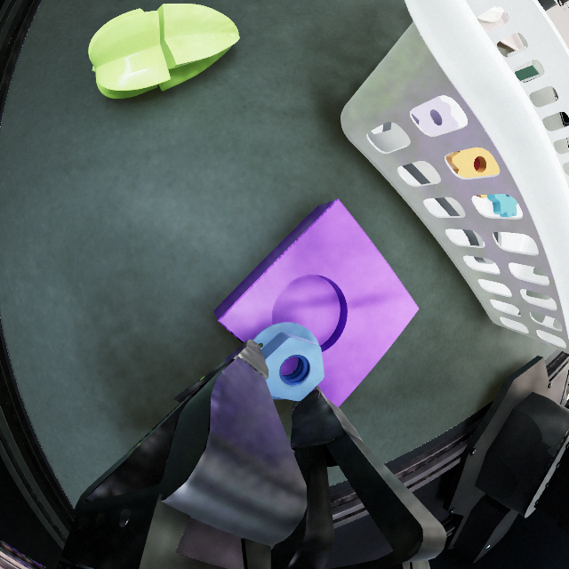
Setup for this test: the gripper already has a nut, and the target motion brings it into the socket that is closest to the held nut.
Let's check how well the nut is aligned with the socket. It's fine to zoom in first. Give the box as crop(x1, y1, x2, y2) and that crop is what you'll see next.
crop(130, 240, 400, 510)
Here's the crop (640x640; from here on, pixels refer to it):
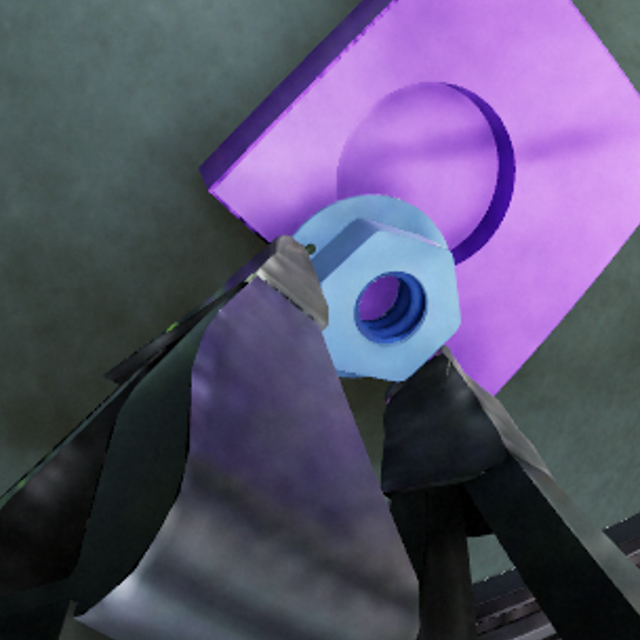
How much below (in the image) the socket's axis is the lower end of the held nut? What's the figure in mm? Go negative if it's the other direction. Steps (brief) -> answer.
Leading end at (364, 287), socket at (430, 180)
Gap along the axis ≈ 12.4 mm
Pushed straight in, it lands at (343, 266)
Its miss has a component of 78.5 px down in the image
Scale that way ≈ 4.95 px/mm
Offset = 78.5 / 4.95 = 15.9 mm
So: 15.9
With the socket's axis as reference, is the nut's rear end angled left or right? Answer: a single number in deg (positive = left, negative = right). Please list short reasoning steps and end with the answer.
Leading end at (364, 287)
10 mm back along its center line: (386, 304)
If it were straight, that would be at (383, 307)
The difference has a component of 2.9 px right
At about 5.81 px/mm, that's 2.9 / 5.81 = 0.5 mm
Its rear end leans asin(0.5 / 10) = 3° that way, so its leading end points left
So: -3
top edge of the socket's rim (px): (431, 81)
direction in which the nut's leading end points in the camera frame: [-0.36, -0.05, 0.93]
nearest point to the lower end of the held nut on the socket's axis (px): (458, 193)
